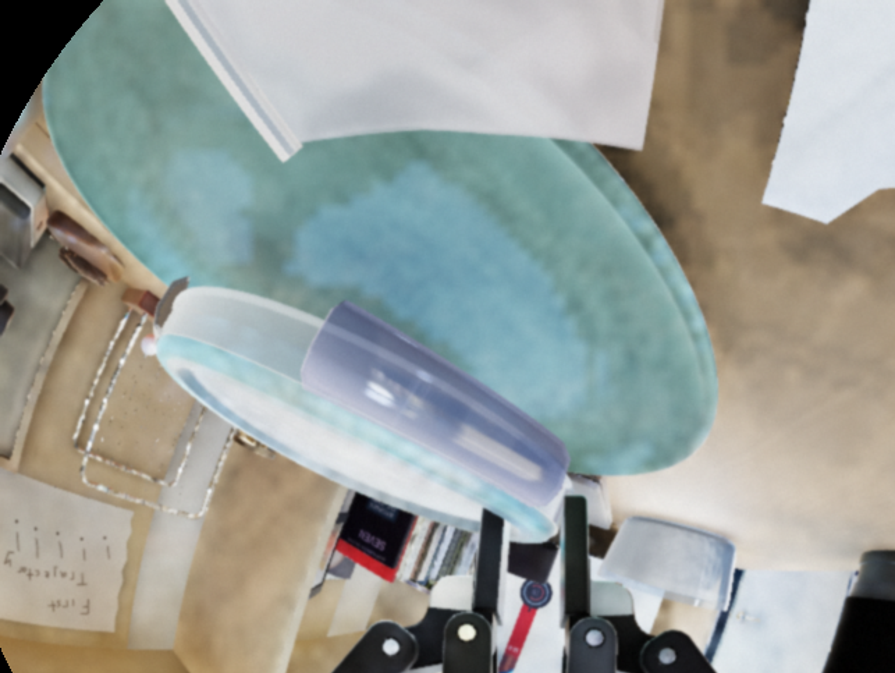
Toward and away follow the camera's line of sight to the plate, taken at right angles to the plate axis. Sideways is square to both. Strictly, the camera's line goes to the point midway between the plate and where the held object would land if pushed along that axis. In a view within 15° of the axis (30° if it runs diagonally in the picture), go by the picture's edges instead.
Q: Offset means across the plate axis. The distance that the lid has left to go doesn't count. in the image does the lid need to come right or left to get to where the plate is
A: left
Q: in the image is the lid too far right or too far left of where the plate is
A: too far right
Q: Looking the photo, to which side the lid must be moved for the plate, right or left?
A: Left
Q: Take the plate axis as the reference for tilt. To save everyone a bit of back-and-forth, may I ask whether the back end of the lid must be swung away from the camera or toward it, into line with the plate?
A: Away
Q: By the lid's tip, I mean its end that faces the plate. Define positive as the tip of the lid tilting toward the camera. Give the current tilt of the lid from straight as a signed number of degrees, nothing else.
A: -8
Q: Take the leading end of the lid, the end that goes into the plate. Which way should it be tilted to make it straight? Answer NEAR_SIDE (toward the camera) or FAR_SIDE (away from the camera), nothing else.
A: NEAR_SIDE
